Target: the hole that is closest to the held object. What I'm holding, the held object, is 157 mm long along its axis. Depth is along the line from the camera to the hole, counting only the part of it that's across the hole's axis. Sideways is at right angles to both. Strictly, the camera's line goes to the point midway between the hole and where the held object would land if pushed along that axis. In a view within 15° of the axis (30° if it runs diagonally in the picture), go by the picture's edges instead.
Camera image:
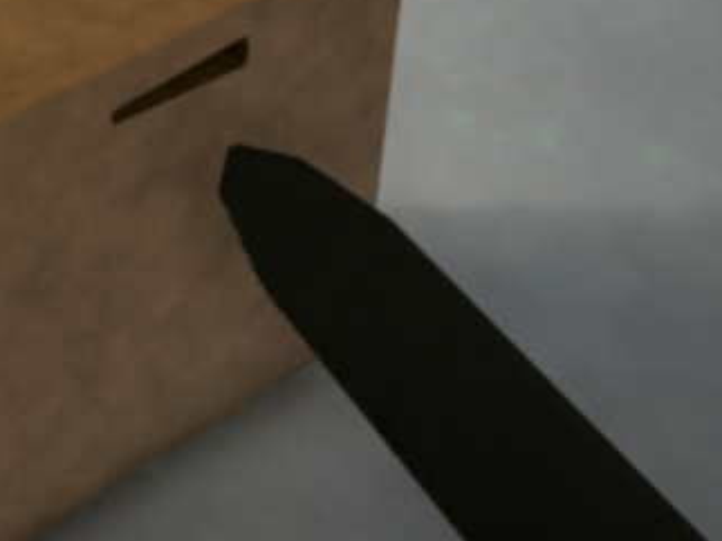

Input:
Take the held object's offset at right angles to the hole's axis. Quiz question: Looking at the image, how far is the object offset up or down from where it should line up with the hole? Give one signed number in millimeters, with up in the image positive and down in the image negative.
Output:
-2 mm
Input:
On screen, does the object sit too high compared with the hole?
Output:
No
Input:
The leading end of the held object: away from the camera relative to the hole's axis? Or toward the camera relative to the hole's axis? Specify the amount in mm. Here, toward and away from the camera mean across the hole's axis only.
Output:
Toward, 1 mm
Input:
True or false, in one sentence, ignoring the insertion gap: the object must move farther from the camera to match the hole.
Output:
True, it must move farther from the camera.
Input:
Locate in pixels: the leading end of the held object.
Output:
(232, 145)
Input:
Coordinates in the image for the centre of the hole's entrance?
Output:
(181, 87)
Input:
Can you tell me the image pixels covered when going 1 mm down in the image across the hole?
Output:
9.0
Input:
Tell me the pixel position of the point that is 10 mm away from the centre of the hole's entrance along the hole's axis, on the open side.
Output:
(241, 129)
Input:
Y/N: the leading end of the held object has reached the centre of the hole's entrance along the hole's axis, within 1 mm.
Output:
No
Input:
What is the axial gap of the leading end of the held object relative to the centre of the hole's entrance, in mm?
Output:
11 mm
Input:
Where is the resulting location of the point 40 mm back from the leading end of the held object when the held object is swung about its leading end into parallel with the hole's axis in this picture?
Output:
(563, 386)
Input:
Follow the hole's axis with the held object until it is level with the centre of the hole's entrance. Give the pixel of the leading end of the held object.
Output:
(165, 97)
